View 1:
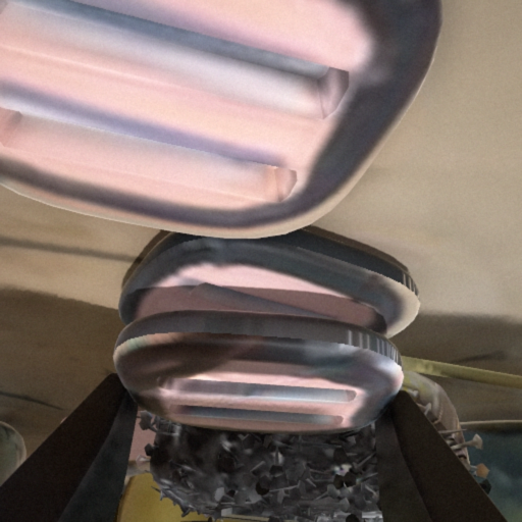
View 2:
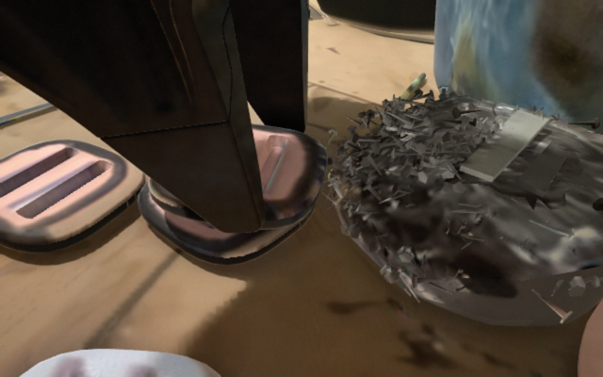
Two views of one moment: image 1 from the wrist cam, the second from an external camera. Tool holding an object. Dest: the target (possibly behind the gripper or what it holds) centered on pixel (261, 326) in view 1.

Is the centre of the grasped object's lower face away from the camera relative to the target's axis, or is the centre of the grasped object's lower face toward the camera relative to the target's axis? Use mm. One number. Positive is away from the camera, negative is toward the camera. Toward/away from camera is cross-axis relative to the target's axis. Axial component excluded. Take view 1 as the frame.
+4.5

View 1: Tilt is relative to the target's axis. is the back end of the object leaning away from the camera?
no

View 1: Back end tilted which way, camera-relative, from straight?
Toward the camera.

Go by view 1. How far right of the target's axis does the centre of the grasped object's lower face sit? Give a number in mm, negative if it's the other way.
-0.1
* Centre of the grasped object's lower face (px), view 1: [258, 363]
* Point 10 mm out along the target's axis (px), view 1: [257, 385]
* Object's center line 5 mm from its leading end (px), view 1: [256, 392]
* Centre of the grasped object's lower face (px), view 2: [242, 178]
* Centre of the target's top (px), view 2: [228, 189]
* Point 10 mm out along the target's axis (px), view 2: [227, 161]
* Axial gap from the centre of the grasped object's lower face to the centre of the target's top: 4.9 mm
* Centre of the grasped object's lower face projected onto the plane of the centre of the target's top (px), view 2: [243, 192]
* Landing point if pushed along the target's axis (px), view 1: [260, 336]

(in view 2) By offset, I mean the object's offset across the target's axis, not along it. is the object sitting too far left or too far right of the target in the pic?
too far right

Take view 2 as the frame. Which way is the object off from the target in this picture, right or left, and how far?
Right, 4.2 mm
